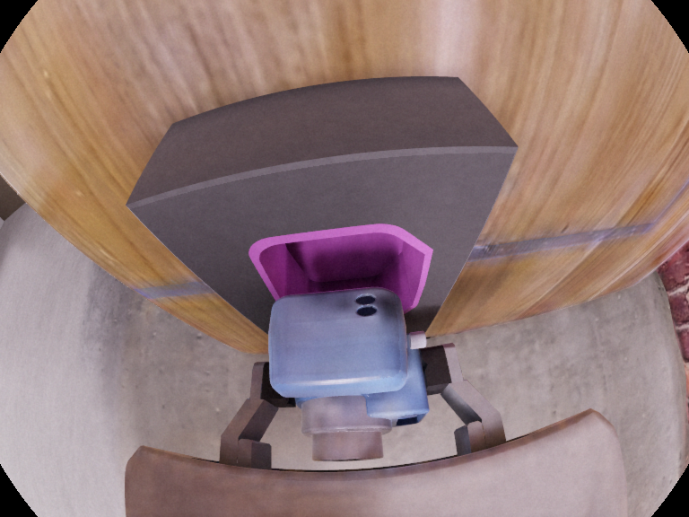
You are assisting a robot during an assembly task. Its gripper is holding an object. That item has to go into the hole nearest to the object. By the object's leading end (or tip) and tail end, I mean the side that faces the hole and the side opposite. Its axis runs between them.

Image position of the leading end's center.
(352, 342)
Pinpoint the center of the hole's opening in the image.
(349, 297)
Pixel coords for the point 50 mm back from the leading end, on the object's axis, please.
(359, 458)
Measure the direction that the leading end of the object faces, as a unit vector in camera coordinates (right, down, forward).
[-0.04, -0.72, 0.69]
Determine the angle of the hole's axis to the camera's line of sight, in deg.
67.1 deg
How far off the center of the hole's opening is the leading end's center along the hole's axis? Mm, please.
15.1 mm
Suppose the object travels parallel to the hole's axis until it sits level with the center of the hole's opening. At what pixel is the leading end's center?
(350, 311)
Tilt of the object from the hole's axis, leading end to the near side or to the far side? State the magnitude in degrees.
Far side, 12.4 deg
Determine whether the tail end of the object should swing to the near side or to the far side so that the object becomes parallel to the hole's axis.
Far side
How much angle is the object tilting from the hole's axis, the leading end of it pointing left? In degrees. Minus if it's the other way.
-1.2
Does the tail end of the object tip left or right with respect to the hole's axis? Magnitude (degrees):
Left, 1.2 deg
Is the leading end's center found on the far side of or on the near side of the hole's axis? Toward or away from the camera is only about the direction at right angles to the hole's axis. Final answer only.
Far side
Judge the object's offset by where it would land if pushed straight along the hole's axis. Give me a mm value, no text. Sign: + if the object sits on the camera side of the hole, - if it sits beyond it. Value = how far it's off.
-16.0
